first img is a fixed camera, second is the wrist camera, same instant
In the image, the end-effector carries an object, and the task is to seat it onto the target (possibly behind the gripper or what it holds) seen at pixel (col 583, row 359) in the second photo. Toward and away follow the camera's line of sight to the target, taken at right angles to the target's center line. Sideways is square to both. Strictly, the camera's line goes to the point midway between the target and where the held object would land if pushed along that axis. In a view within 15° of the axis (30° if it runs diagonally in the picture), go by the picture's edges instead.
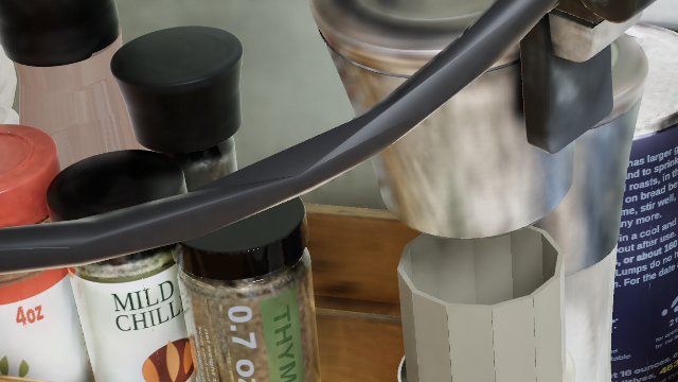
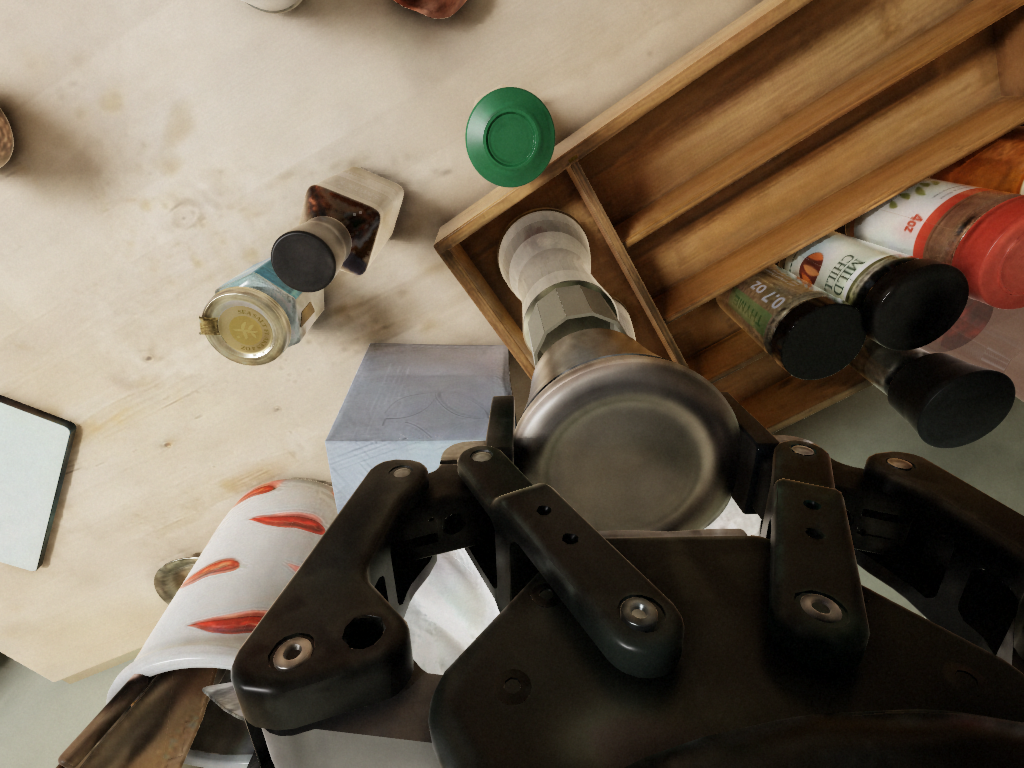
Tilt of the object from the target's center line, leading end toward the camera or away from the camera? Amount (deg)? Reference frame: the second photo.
away, 8.3°
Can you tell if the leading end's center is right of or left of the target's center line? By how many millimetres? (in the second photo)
0 mm
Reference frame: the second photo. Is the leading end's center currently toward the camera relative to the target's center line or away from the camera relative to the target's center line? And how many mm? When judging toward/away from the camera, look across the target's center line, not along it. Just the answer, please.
0 mm
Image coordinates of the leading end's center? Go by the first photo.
(476, 177)
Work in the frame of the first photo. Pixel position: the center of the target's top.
(480, 260)
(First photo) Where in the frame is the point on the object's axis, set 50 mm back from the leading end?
(453, 7)
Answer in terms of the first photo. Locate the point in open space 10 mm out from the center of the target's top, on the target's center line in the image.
(478, 227)
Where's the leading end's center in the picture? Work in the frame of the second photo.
(593, 387)
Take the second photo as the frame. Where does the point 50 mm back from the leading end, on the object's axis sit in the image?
(618, 451)
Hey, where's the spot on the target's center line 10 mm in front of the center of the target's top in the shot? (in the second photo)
(587, 369)
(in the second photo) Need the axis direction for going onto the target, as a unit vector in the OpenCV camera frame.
[-0.05, -0.49, 0.87]
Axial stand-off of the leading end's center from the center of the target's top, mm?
25 mm
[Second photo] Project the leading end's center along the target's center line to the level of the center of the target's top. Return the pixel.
(582, 359)
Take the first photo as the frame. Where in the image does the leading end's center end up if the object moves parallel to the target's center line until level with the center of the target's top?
(481, 261)
